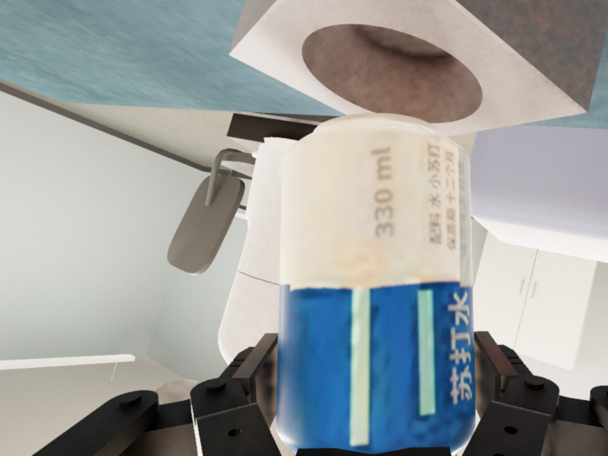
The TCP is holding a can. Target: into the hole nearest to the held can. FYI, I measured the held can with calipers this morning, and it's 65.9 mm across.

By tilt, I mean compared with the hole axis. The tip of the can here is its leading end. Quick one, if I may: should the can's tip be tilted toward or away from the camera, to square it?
Toward
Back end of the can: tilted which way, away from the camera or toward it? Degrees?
Toward the camera, 3°
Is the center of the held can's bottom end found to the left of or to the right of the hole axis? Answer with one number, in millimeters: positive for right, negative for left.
+0.2
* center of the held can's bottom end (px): [376, 138]
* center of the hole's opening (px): [391, 83]
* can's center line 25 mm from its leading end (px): [376, 206]
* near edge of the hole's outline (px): [405, 32]
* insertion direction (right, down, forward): [0.26, -0.96, 0.08]
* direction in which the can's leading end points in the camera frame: [0.00, -0.99, 0.11]
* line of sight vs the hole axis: 65°
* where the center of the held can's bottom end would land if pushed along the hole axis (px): [391, 83]
